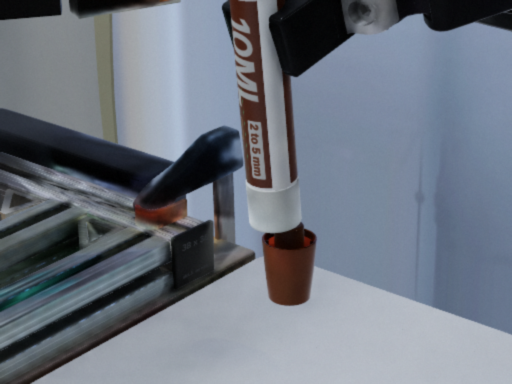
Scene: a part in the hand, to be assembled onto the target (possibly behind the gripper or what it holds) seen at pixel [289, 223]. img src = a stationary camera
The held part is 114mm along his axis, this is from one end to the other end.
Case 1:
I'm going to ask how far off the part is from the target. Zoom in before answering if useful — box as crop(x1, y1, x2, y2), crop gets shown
crop(190, 100, 370, 280)
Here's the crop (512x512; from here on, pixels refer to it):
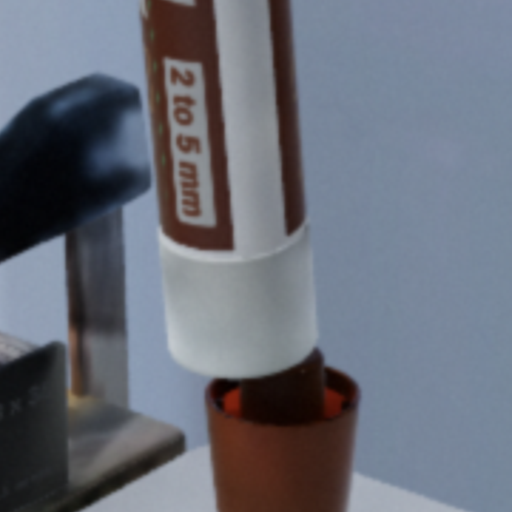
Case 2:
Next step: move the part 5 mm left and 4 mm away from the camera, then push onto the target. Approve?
Not yet. That move goes the wrong way. Tilt the part's top 3.8 degrees right and 4.0 degrees away from the camera, pivoting on its leading end. Move the part 5 mm right and 4 mm away from the camera. Then slide it straight on.
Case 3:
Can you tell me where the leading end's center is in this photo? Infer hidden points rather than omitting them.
[243, 343]
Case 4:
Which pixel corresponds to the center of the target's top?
[282, 352]
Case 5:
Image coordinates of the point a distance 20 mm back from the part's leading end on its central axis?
[230, 193]
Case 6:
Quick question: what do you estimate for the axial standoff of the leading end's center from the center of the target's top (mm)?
3
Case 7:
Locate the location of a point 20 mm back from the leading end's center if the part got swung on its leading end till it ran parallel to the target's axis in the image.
[242, 188]
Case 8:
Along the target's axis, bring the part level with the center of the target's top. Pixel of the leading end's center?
[243, 365]
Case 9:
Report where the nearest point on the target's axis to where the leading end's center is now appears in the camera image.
[282, 330]
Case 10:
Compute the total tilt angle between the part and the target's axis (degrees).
5.5
